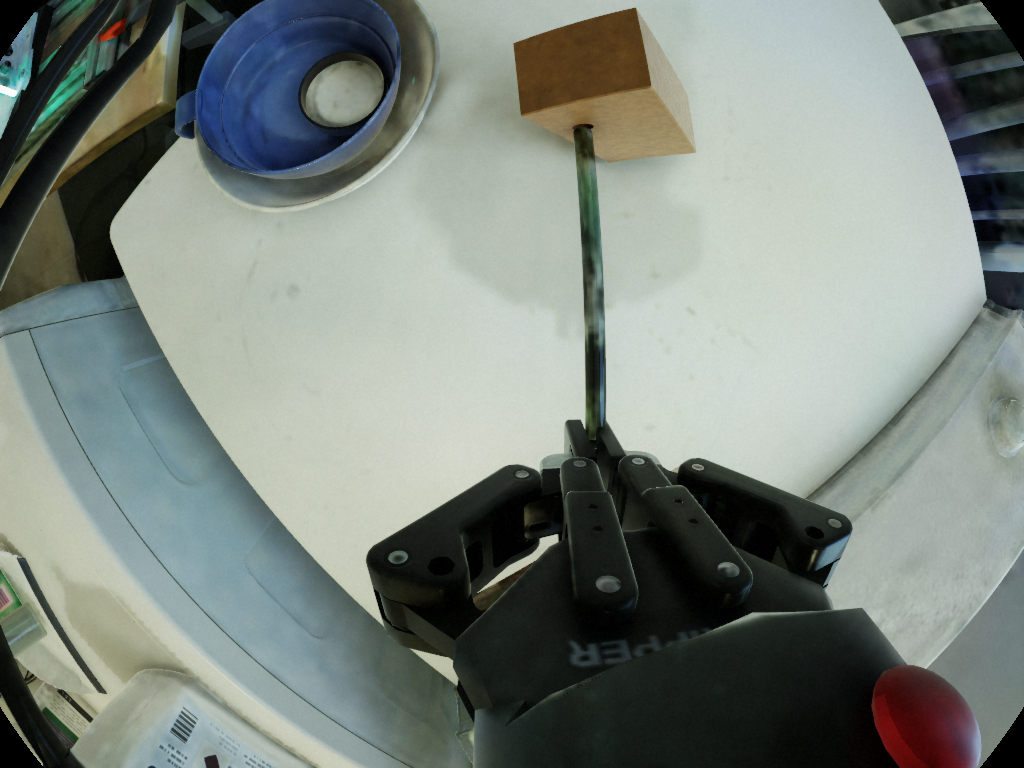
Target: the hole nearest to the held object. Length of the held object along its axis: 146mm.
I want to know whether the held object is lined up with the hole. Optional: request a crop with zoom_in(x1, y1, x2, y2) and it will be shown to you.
zoom_in(530, 110, 630, 210)
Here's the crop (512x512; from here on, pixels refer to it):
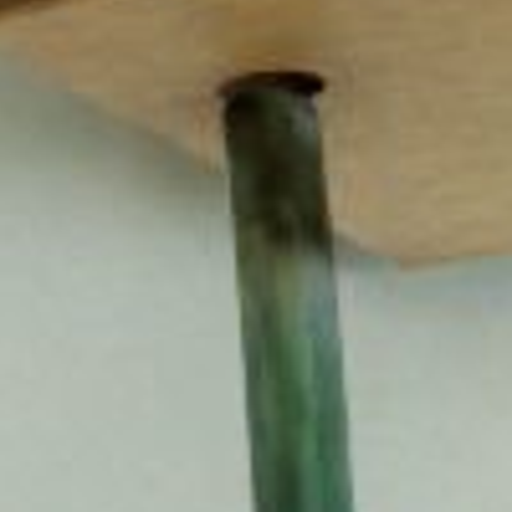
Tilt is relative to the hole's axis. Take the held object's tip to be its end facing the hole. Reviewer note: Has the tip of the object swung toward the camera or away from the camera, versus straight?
The tip has swung 11.8° away from the camera.
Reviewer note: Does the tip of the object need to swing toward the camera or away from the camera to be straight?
The tip needs to swing 11.8° toward the camera.
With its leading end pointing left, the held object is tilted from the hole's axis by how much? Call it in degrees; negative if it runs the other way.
-1.2
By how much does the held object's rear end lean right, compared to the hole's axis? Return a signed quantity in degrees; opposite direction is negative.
-1.2
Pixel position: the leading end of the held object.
(268, 103)
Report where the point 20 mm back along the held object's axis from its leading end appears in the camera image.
(286, 305)
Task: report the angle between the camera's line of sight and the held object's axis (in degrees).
59.1°
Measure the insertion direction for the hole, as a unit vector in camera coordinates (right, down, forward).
[-0.08, -0.96, -0.26]
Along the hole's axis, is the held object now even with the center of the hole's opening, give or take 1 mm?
yes
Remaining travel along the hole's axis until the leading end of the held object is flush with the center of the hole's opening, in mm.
1 mm
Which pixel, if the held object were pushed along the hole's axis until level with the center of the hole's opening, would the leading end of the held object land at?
(268, 95)
